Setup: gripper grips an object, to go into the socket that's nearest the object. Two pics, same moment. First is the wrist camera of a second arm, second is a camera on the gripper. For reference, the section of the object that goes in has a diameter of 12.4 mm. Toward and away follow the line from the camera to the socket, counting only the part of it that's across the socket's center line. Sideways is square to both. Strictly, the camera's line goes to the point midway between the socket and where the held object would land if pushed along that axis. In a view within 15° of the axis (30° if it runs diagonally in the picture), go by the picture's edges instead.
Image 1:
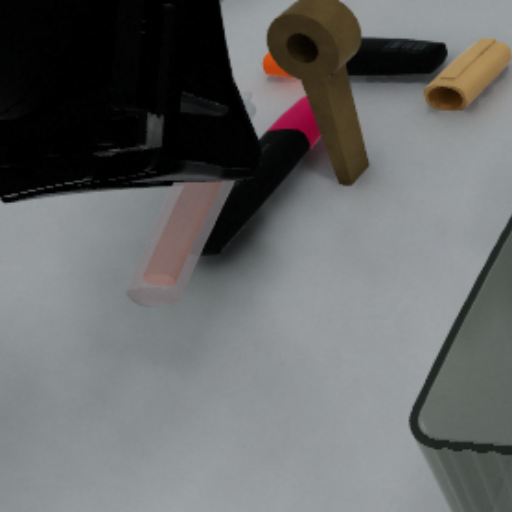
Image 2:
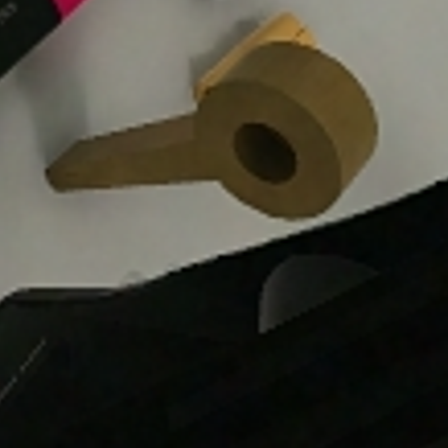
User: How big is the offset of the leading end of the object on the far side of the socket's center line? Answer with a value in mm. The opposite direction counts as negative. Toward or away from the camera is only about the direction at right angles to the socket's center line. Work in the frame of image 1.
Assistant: -2.5

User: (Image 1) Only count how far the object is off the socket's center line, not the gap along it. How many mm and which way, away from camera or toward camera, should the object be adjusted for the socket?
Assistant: 2.5 mm away from the camera.

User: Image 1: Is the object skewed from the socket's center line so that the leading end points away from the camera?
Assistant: No

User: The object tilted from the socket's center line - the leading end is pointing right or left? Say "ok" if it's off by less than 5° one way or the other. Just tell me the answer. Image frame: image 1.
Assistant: Left

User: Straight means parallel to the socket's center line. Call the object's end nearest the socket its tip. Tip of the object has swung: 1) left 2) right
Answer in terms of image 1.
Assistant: 1
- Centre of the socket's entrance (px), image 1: (302, 48)
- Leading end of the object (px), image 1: (249, 92)
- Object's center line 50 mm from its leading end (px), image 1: (193, 200)
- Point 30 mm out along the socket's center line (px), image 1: (255, 90)
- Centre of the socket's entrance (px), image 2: (264, 153)
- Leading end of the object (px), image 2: (182, 264)
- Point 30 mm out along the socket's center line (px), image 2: (182, 244)
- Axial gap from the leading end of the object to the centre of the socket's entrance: 34.5 mm
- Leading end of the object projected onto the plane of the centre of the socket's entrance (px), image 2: (277, 157)
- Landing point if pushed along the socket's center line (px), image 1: (303, 43)
